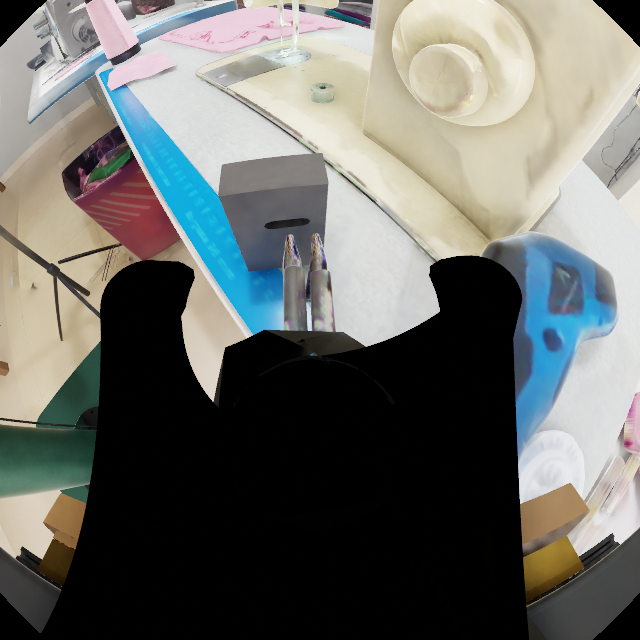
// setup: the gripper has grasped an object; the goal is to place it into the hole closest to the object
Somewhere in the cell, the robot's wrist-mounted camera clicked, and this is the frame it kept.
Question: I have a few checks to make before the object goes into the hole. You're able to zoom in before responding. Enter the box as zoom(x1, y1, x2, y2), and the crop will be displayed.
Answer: zoom(220, 200, 380, 360)
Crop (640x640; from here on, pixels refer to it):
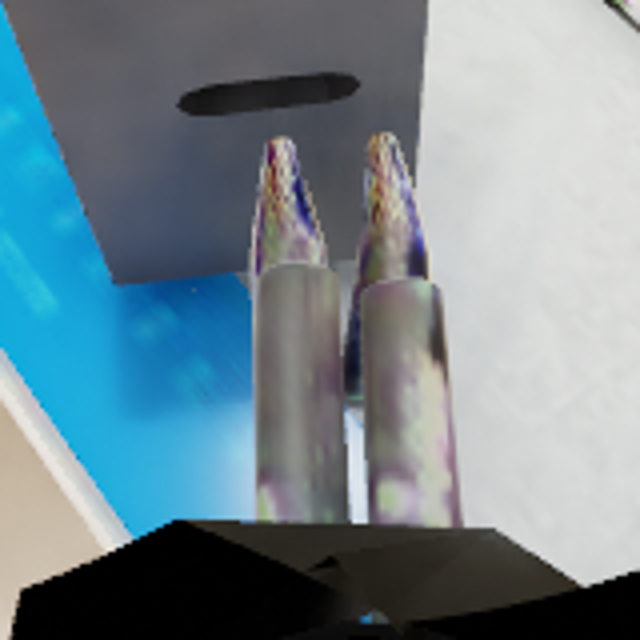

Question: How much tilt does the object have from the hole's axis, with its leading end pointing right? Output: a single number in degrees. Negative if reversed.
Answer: +3.7

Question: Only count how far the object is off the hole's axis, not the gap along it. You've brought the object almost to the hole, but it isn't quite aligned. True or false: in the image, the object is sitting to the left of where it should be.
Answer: False

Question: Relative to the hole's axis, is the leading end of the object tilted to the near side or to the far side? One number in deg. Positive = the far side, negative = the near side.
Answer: +1.1

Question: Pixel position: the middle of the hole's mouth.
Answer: [268, 94]

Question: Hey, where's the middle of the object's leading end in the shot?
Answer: [331, 136]

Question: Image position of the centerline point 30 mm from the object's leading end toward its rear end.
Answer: [342, 422]

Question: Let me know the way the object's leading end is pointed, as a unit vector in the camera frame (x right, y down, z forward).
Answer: [-0.06, -0.94, 0.33]

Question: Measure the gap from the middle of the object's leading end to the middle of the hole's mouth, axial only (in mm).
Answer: 6.0 mm

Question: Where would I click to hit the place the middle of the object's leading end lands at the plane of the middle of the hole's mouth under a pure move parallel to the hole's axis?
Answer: [325, 88]

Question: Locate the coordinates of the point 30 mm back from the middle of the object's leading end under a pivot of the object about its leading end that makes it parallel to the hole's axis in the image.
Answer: [365, 423]

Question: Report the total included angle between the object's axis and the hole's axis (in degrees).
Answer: 3.9°
